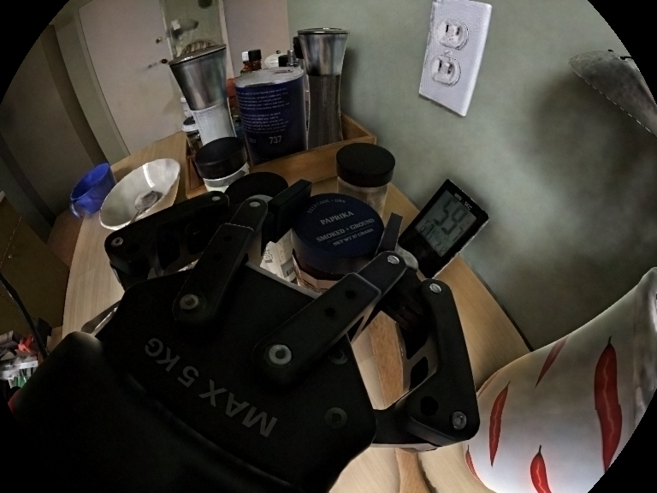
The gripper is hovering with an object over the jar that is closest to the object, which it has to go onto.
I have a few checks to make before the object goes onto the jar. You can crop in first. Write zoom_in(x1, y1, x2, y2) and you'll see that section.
zoom_in(240, 160, 410, 330)
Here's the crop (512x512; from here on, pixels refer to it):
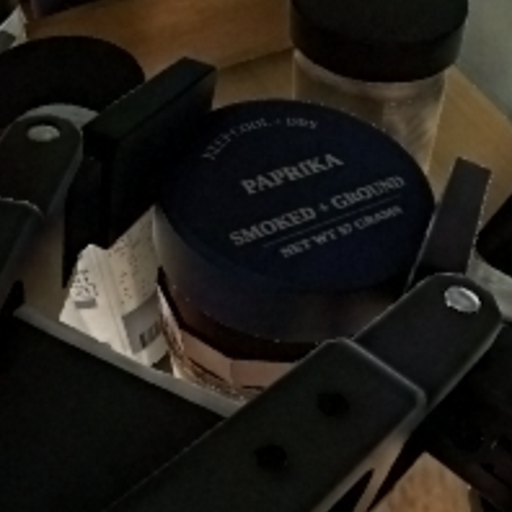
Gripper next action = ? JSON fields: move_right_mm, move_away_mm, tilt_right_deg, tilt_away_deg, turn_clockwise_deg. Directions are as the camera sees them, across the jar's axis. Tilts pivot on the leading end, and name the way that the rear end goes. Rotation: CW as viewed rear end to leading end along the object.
{"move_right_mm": -2.9, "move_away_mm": -2.7, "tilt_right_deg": -8, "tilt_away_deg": -5, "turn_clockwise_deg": 0}
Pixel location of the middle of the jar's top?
(272,263)
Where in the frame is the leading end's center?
(288,233)
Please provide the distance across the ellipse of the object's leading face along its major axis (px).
268 px
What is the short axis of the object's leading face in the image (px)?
193 px
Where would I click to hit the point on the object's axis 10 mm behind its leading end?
(296,195)
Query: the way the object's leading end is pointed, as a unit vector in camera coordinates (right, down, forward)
[-0.13, 0.65, 0.75]
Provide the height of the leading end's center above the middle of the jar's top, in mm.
6 mm
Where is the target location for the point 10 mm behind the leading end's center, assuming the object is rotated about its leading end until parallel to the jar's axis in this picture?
(289,198)
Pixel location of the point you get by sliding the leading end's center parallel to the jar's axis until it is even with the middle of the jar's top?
(287,252)
